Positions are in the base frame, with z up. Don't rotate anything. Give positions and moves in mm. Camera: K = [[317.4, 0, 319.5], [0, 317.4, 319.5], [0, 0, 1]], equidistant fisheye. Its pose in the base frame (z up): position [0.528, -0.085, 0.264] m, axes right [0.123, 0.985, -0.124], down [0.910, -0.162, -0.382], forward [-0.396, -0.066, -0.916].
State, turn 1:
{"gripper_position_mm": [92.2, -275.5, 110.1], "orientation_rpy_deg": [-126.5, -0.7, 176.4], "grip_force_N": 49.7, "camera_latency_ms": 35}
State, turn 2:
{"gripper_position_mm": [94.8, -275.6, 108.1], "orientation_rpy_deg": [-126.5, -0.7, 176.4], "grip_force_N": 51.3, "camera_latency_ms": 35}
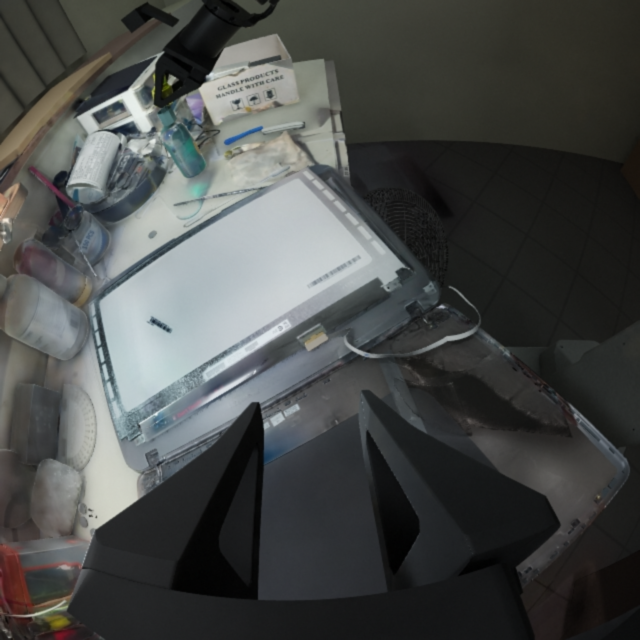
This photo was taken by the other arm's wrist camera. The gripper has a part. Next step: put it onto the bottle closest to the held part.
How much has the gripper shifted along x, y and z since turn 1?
[2.6, -0.1, -2.0]
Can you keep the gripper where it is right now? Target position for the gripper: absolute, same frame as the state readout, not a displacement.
[94.8, -275.6, 108.1]
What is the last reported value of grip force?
51.3 N
